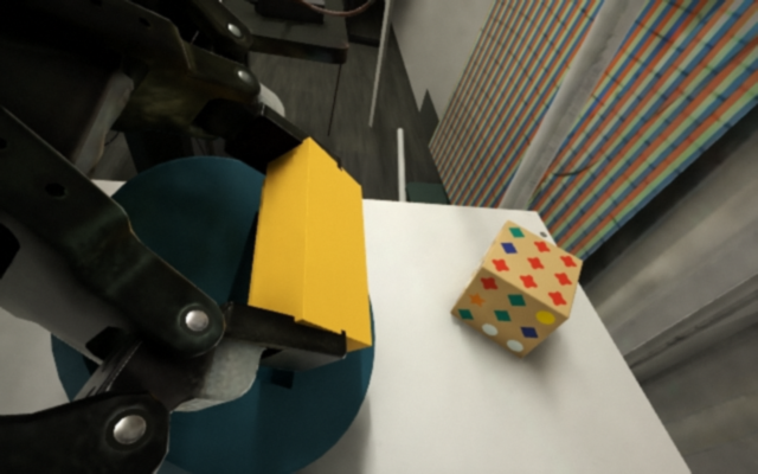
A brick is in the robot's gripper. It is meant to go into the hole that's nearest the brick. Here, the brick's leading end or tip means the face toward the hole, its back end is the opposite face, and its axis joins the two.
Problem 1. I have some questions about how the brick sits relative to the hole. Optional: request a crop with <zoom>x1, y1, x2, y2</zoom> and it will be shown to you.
<zoom>0, 54, 420, 474</zoom>
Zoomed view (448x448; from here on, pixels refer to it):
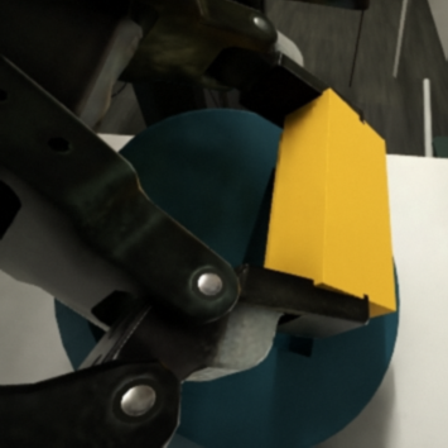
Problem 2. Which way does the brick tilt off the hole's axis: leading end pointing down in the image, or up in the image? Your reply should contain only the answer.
Up
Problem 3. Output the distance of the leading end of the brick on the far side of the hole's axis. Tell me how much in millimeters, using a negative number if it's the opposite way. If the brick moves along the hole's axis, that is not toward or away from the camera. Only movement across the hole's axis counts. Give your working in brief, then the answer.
Leading end at (302, 218), hole at (290, 254)
Gap along the axis ≈ 20.4 mm
Pushed straight in, it lands at (266, 240)
Its miss has a component of 12.9 px closer to the camera
Scale that way ≈ 2.25 px/mm
Offset = 12.9 / 2.25 = 5.7 mm
=> -5.7
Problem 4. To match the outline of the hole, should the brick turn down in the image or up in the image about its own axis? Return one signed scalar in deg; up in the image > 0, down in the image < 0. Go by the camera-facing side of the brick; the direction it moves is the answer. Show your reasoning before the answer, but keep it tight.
Across its leading end, its midline runs from (296, 308) to (307, 148)
Matched to the hole, that would run from (283, 303) to (316, 156)
So it's rolled about 9° down in the image
=> 9
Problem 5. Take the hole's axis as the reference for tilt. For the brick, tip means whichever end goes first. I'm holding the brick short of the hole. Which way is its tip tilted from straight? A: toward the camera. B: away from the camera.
A
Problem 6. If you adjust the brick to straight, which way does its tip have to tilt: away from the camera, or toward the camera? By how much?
Away from the camera, 7 degrees
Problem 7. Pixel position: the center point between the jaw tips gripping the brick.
(360, 217)
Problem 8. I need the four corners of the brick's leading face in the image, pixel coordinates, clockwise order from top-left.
(280, 128), (330, 166), (326, 317), (259, 297)
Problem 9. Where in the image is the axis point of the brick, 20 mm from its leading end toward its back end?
(351, 198)
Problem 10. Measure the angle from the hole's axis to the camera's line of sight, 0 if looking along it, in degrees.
41°
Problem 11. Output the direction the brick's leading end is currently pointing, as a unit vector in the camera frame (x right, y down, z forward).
[-0.86, 0.33, 0.40]
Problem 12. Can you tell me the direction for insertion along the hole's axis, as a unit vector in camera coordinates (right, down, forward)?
[-0.75, 0.41, 0.51]
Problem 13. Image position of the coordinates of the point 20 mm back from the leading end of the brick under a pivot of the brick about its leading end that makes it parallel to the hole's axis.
(343, 193)
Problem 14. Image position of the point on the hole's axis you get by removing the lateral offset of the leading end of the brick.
(326, 234)
